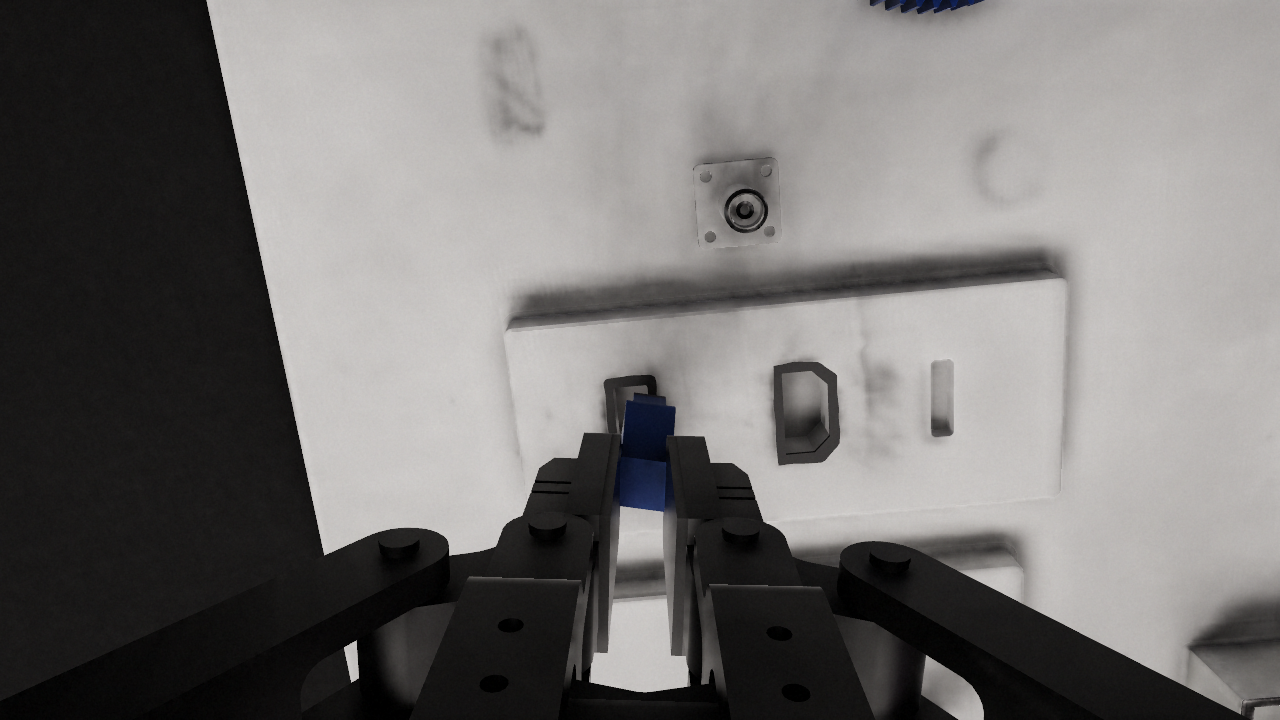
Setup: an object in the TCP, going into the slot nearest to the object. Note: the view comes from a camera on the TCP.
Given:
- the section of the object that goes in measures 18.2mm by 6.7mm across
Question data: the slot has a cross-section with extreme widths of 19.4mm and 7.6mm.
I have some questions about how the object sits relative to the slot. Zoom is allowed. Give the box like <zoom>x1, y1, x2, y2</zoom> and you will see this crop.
<zoom>550, 360, 710, 520</zoom>
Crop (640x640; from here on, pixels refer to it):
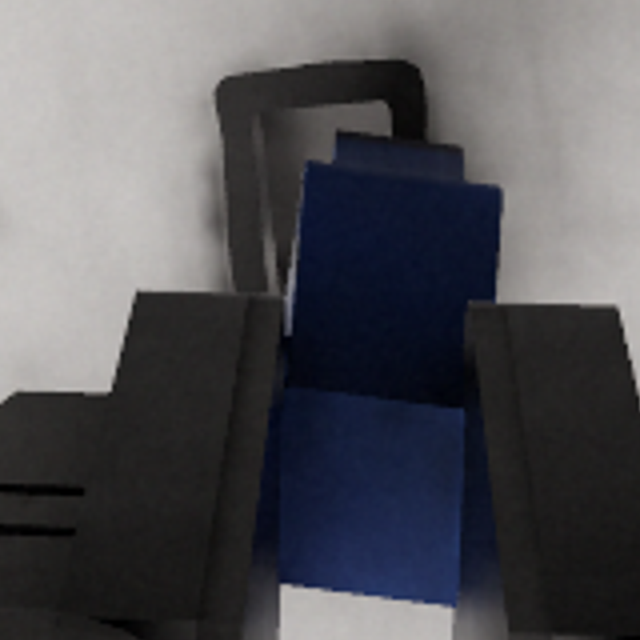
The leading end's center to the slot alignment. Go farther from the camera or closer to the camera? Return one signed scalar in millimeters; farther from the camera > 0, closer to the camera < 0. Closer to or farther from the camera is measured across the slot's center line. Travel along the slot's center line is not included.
0.0
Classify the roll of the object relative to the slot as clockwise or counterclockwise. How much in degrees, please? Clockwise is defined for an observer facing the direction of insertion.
Clockwise, 13°
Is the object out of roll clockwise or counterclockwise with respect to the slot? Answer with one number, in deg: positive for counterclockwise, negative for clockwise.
-13
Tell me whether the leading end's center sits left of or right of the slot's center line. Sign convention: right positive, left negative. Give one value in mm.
2.1
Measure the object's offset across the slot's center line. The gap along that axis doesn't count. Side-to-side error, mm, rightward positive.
2.1 mm
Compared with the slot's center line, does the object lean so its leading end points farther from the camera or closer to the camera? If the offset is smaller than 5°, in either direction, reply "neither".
neither
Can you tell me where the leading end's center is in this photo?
(375, 302)
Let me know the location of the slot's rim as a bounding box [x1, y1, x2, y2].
[246, 98, 423, 450]
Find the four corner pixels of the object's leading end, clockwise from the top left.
(335, 129), (463, 146), (413, 471), (288, 454)
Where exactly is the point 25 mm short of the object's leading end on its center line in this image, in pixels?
(372, 489)
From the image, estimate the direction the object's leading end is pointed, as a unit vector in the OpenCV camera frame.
[0.01, -0.26, 0.97]
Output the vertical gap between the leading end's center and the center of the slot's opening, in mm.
3.8 mm
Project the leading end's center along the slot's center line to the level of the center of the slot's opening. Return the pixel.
(375, 277)
